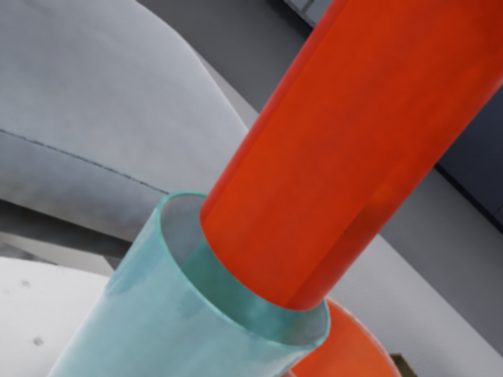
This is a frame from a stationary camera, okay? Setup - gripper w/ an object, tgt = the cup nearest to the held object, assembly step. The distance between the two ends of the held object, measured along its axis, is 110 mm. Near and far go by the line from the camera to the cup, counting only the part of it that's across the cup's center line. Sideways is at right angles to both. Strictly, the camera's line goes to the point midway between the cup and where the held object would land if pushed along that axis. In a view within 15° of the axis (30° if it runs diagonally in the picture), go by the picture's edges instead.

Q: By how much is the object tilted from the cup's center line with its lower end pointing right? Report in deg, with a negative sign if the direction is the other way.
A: 0
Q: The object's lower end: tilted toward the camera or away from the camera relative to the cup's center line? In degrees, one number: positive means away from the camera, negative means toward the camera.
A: 1
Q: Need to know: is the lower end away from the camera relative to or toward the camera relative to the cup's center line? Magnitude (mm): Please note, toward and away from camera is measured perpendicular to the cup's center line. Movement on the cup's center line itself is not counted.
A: Away, 1.7 mm
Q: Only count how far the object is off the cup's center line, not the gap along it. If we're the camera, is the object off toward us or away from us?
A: away from us
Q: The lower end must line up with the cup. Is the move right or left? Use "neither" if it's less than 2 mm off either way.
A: neither
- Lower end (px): (259, 254)
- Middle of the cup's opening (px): (247, 265)
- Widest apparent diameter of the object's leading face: 153 px
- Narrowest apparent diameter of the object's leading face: 67 px
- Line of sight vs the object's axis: 64 degrees
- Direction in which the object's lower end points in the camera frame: [-0.58, 0.67, 0.46]
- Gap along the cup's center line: 3.2 mm
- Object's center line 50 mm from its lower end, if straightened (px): (417, 74)
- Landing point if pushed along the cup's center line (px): (251, 263)
